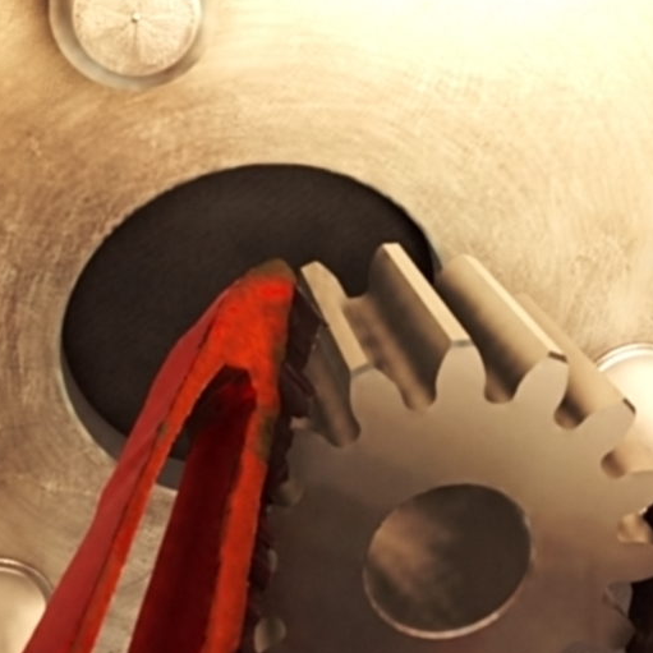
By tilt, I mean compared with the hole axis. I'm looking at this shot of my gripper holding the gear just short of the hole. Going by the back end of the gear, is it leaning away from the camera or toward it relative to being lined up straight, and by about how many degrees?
Toward the camera, 9°

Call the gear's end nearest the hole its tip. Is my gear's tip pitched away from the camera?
Yes.

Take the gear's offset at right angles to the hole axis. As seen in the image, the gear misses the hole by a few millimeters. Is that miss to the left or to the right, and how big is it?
To the right, 10.5 mm

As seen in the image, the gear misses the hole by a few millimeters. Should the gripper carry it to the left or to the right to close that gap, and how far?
To the left, 10.5 mm

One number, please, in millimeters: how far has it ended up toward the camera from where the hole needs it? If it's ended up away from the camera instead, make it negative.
+0.8 mm
